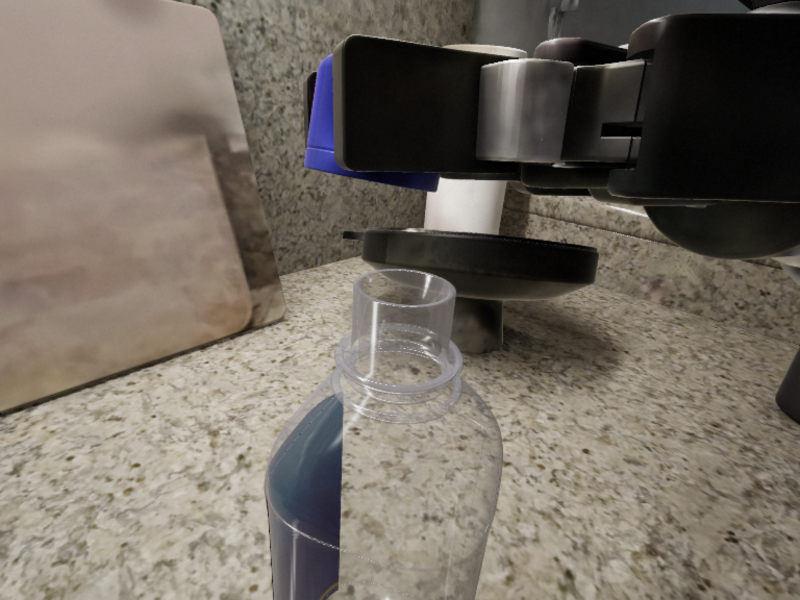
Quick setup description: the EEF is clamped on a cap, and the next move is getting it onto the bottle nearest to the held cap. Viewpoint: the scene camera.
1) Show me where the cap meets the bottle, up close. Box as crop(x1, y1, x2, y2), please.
crop(220, 80, 530, 390)
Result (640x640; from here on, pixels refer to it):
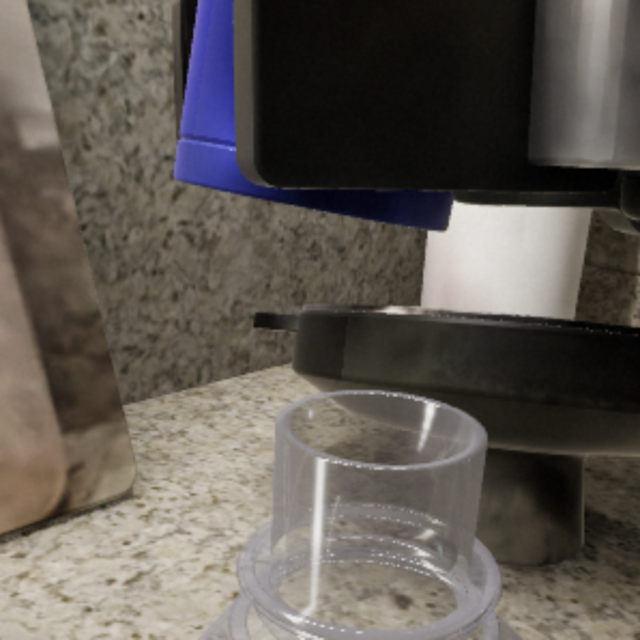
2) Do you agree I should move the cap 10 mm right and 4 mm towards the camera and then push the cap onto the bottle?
Not yet. Tilt the cap's tail end 7° left and 8° towards the camera, pivoting on its bottom. Then make that move, and guide it straight on.
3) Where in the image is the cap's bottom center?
(312, 206)
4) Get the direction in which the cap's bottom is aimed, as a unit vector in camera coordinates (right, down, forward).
[-0.18, 0.95, 0.26]
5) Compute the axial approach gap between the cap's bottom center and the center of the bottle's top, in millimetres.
24 mm
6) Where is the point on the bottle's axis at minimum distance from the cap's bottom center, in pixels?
(398, 218)
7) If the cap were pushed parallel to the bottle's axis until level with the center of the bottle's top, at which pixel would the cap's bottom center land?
(303, 409)
